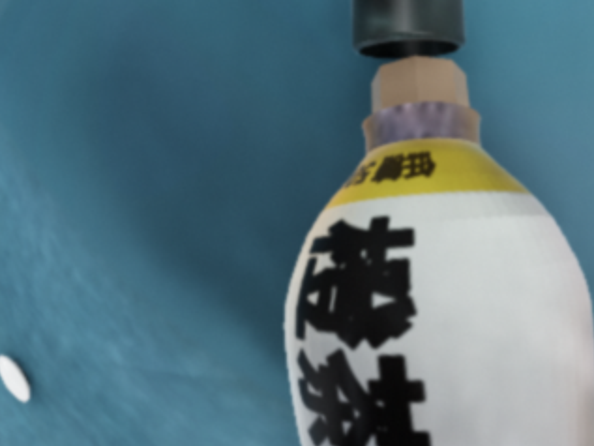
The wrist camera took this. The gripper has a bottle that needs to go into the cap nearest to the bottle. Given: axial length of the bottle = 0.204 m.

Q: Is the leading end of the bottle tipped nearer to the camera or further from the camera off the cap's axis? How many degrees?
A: further, 20°

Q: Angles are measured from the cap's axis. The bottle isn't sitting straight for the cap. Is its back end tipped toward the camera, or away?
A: Toward

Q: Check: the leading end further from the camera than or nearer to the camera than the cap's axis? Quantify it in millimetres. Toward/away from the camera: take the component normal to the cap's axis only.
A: Unclear from this view: probably between 1.0 mm nearer and 10.0 mm further. I'd look again from closer, or from another side.

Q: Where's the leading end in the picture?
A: (418, 78)

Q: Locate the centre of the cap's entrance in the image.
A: (409, 50)

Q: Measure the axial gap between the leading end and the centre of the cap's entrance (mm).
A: 7.3 mm

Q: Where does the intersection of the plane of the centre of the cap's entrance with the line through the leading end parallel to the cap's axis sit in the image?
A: (417, 50)

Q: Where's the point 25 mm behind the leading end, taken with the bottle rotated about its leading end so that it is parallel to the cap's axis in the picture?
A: (423, 174)

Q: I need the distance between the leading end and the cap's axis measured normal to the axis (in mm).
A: 2.6 mm
